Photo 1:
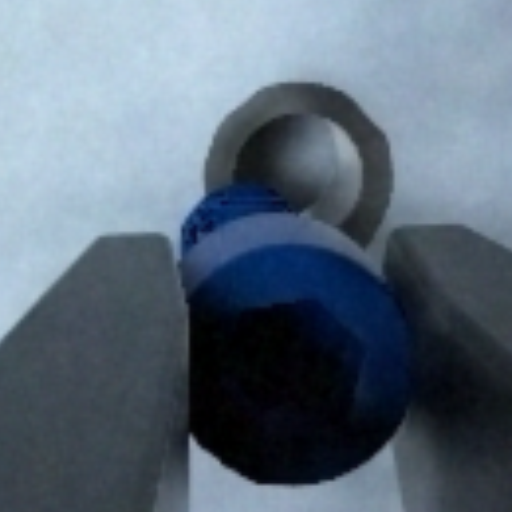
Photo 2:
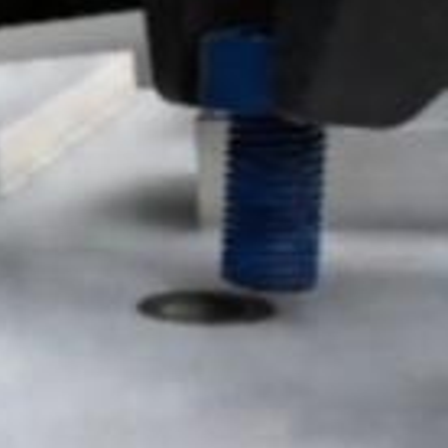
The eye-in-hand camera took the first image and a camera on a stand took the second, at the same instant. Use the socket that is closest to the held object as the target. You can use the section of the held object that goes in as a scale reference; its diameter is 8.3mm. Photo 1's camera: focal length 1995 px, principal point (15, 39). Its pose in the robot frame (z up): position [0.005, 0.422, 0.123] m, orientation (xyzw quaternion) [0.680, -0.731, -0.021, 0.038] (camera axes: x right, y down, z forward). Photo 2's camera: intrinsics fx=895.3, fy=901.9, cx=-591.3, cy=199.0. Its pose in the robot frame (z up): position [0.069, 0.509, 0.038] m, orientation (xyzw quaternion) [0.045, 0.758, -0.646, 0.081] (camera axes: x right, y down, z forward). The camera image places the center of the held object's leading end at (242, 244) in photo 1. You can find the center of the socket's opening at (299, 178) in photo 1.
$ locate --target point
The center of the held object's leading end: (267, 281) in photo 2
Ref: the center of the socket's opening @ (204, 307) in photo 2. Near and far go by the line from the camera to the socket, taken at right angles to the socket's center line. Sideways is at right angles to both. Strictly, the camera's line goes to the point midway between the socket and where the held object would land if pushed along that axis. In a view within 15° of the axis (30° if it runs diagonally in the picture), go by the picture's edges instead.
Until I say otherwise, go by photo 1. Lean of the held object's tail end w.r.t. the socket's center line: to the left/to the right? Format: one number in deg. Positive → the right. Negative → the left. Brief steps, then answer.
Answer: Leading end at (242, 244)
20 mm back along its center line: (275, 324)
If it were straight, that would be at (293, 311)
The difference has a component of 17.2 px to the left
At about 18.04 px/mm, that's 17.2 / 18.04 = 1.0 mm
Its tail end leans asin(1.0 / 20) = 3° that way, so its leading end points to the right
Answer: -3
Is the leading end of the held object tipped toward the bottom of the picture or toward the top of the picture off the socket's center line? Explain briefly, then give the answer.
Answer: Leading end at (242, 244)
20 mm back along its center line: (275, 324)
If it were straight, that would be at (293, 311)
The difference has a component of 13.1 px toward the bottom of the picture
At about 17.84 px/mm, that's 13.1 / 17.84 = 0.7 mm
Its tail end leans asin(0.7 / 20) = 2° that way, so its leading end points toward the top of the picture
Answer: up
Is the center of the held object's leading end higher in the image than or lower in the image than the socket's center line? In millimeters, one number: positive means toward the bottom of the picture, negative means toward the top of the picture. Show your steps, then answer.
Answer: Leading end at (242, 244), socket at (299, 178)
Gap along the axis ≈ 3.9 mm
Pushed straight in, it lands at (234, 233)
Its miss has a component of 54.8 px toward the bottom of the picture
Scale that way ≈ 14.76 px/mm
Offset = 54.8 / 14.76 = 3.7 mm
Answer: 3.7
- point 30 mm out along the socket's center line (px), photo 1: (396, 266)
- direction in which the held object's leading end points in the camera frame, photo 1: [0.02, -0.12, 0.99]
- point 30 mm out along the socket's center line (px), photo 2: (193, 58)
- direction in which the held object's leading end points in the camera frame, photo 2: [0.15, 0.97, 0.20]
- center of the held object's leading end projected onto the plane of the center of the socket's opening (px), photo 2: (268, 313)
